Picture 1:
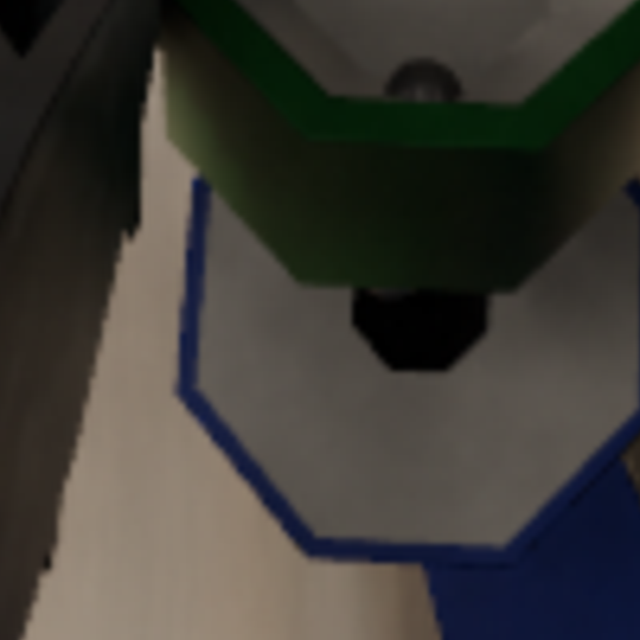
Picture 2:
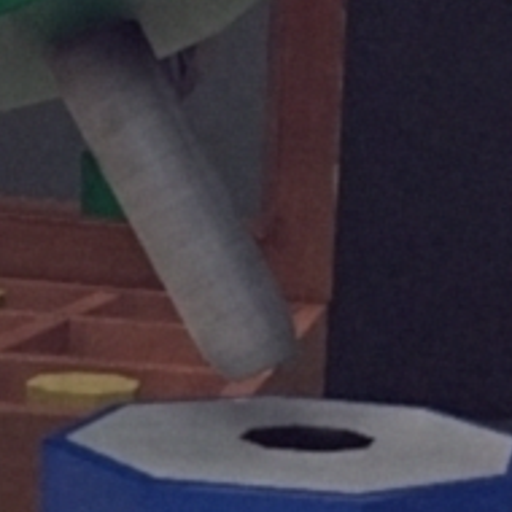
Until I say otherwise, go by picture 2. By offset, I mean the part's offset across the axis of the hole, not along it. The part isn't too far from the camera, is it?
No, it isn't.

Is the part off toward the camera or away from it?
toward

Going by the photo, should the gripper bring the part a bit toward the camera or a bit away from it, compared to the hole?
A bit away from the camera, 1.7 mm.

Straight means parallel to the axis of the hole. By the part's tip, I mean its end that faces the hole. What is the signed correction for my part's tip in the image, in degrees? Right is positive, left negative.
-29°

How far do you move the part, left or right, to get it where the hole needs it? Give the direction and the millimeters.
3.4 mm right
